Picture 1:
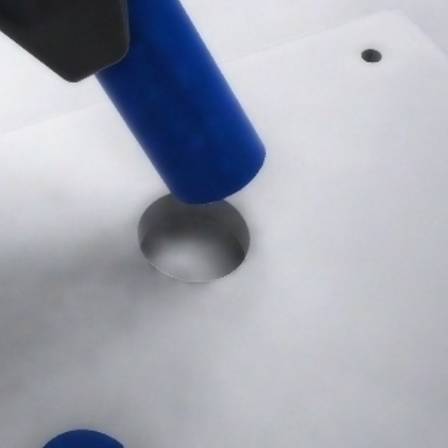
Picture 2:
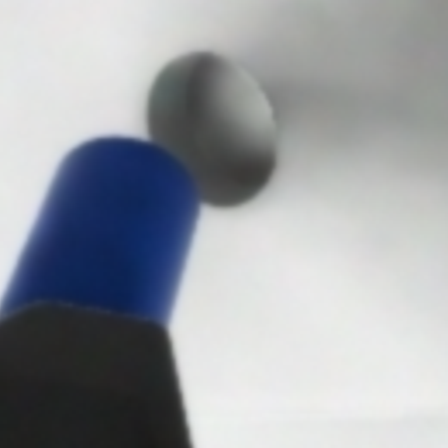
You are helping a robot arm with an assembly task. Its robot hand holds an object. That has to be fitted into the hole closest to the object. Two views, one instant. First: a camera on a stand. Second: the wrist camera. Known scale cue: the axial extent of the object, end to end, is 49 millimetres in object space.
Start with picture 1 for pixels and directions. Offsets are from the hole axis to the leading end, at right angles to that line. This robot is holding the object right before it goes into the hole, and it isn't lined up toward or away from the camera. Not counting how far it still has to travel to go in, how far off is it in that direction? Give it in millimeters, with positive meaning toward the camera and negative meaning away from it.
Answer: -6 mm
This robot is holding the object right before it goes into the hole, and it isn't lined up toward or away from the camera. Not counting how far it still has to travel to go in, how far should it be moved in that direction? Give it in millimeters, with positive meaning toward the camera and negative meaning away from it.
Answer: +6 mm
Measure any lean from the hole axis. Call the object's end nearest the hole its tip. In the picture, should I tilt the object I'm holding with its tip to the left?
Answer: Yes
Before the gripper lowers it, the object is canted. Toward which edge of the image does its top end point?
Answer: Left
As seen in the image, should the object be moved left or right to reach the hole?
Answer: Left
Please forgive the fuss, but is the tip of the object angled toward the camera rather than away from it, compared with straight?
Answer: Yes
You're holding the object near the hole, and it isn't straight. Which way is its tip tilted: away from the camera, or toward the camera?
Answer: toward
